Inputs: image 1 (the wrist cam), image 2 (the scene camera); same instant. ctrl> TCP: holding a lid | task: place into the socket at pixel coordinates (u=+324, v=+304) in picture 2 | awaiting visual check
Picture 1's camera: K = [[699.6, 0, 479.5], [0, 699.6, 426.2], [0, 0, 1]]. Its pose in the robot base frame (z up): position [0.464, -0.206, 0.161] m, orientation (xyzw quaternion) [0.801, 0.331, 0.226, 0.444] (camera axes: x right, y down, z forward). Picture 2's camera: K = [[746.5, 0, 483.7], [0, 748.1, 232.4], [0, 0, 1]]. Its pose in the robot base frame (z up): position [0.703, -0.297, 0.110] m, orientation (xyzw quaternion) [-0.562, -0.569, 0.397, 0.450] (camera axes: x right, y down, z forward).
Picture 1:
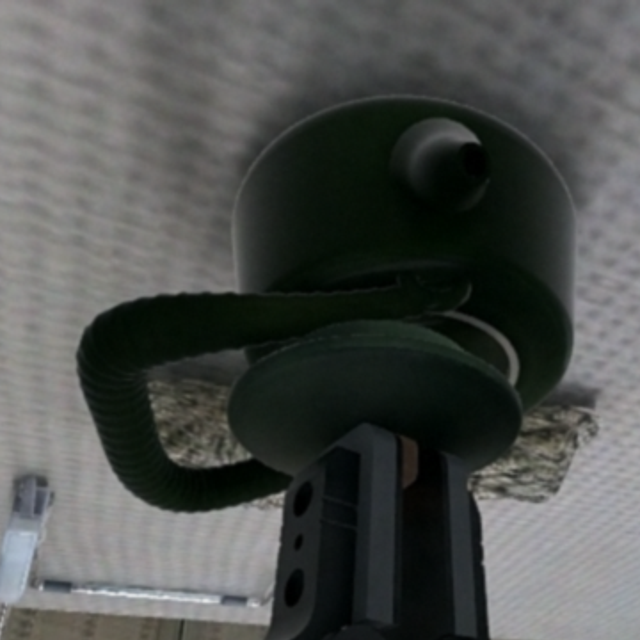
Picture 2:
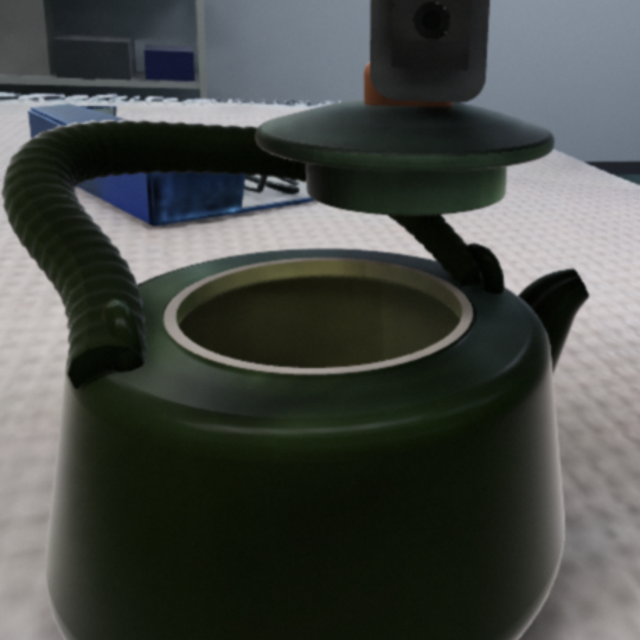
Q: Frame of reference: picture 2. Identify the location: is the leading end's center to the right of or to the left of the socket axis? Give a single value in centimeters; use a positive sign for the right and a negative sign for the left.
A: 1.59
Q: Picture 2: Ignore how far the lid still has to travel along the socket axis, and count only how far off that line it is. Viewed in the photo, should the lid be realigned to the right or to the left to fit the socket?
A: Left
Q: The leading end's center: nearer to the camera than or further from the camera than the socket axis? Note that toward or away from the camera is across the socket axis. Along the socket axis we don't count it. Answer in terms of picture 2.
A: further
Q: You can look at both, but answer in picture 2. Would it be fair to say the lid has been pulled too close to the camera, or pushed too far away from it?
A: pushed
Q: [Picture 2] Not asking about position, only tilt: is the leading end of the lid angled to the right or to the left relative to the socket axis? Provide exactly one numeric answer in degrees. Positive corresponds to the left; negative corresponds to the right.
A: -2
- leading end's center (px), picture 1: (379, 378)
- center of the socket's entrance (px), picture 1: (412, 376)
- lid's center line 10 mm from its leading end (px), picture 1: (378, 417)
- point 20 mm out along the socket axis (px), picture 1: (413, 442)
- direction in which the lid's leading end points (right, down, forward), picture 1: [-0.05, -0.87, 0.48]
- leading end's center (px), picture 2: (407, 190)
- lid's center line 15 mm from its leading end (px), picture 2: (408, 119)
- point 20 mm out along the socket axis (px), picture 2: (325, 202)
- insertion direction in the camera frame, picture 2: [-0.07, 0.96, 0.28]
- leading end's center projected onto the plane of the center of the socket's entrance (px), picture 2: (404, 268)
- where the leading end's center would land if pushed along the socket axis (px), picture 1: (380, 315)
